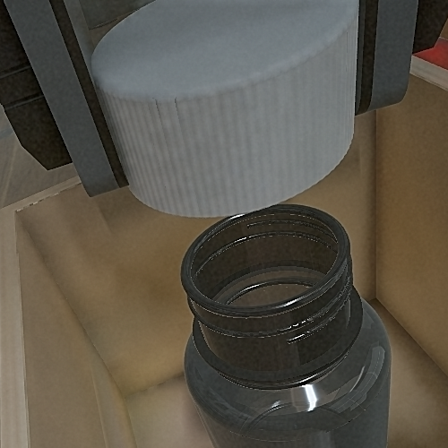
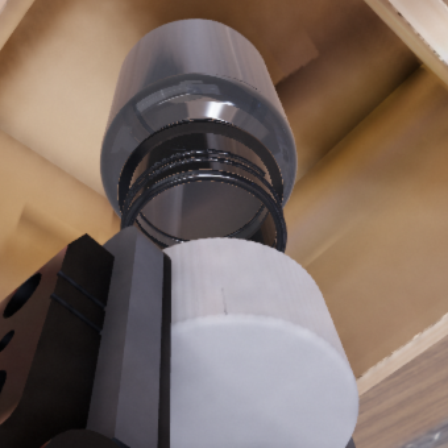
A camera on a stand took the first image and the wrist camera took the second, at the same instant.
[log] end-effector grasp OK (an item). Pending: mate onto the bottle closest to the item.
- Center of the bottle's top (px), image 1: (259, 252)
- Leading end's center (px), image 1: (232, 145)
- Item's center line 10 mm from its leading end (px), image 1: (223, 84)
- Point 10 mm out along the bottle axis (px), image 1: (251, 209)
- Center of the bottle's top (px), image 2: (204, 246)
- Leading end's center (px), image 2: (214, 334)
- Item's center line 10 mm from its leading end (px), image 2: (219, 380)
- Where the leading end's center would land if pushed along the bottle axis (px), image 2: (208, 248)
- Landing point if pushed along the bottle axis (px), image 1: (255, 254)
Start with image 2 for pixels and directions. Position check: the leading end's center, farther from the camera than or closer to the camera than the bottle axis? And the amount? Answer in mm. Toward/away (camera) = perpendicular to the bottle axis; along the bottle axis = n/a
0.6 mm farther
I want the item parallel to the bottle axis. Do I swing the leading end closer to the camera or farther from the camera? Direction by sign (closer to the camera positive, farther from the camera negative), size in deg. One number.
5
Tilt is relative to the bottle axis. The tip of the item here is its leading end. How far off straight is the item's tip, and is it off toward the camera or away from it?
5°, away from the camera
